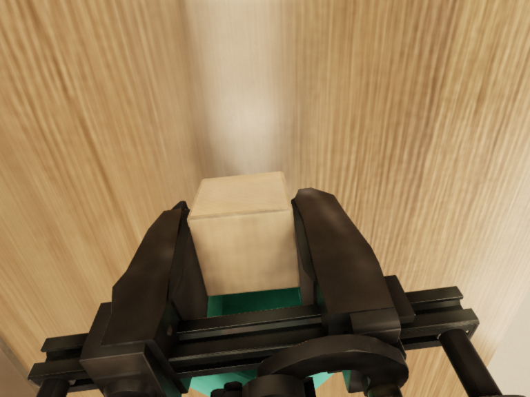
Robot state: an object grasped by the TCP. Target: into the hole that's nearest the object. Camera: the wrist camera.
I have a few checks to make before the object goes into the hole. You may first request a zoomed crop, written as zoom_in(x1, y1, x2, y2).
zoom_in(150, 170, 370, 390)
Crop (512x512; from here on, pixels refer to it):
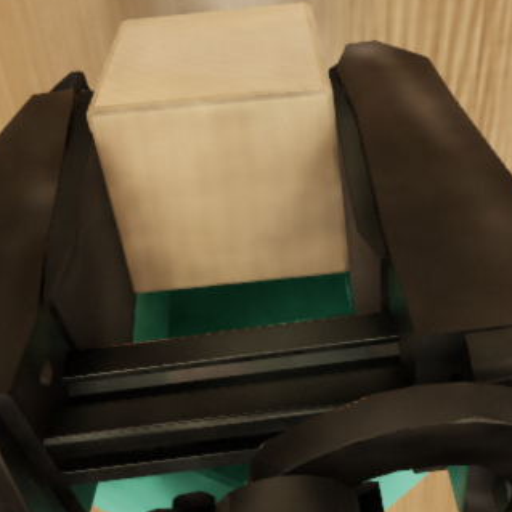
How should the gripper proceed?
Swing the object's tail end 6 degrees to the left and 6 degrees nearer to the camera, pivoting on its leading end. Move the object 2.0 mm to the left and 1.3 mm nearer to the camera. Then slide it straight in.
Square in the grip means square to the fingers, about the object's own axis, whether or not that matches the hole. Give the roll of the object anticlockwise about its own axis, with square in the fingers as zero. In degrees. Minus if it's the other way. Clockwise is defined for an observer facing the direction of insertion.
-1
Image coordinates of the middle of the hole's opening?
(236, 250)
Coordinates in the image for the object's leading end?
(241, 221)
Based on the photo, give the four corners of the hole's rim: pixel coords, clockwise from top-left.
(146, 203), (325, 171), (351, 310), (127, 349)
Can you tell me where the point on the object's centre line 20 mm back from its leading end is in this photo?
(224, 108)
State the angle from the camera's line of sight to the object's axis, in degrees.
54
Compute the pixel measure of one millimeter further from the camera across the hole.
4.5
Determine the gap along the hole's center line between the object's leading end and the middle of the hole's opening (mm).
4.3
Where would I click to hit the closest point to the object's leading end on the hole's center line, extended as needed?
(231, 230)
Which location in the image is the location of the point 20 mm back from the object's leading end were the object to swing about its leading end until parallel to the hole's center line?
(213, 118)
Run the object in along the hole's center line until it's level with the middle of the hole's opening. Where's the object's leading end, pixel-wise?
(247, 241)
